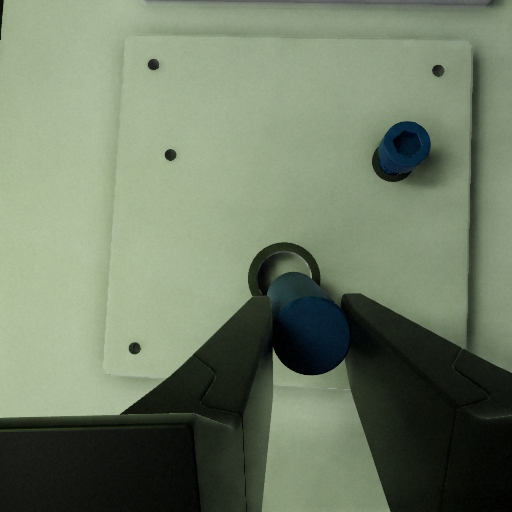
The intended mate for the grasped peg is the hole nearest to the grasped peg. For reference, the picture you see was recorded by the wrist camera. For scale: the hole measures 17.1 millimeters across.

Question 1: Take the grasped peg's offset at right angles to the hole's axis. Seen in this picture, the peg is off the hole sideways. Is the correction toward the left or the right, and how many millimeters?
Toward the left, 2.8 mm

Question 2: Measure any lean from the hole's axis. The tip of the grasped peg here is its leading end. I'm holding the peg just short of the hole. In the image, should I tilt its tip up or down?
Down

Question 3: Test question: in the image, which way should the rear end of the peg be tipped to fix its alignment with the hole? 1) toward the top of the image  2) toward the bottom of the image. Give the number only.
1

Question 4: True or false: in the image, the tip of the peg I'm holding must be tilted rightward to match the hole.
True

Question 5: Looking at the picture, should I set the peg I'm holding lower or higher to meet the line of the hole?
higher

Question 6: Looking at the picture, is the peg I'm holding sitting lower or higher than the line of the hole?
lower

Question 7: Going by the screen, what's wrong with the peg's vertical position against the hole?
It's low
